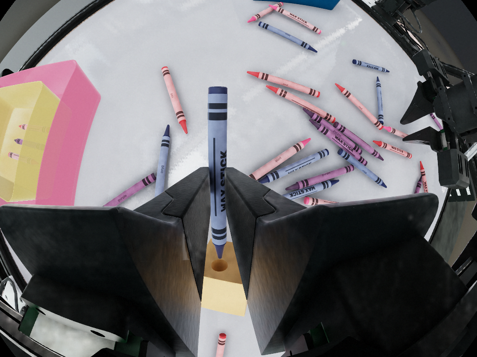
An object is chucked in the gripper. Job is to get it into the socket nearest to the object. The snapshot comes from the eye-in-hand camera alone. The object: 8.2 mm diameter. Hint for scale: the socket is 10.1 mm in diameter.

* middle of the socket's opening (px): (219, 265)
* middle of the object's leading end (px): (220, 257)
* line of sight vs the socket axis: 41°
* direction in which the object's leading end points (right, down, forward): [-0.03, 0.92, 0.39]
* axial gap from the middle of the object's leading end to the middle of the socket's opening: 4.3 mm
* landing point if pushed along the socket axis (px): (220, 262)

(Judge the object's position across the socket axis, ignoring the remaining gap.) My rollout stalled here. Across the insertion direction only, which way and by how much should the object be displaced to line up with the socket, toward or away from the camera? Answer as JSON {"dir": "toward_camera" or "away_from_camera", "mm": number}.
{"dir": "toward_camera", "mm": 2.4}

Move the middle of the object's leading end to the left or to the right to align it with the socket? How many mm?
0.6 mm left

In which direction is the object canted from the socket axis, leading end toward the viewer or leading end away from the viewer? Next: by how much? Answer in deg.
0°

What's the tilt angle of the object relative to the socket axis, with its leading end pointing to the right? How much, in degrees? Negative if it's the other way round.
0
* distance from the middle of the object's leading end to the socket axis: 2.5 mm
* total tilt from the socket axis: 0°
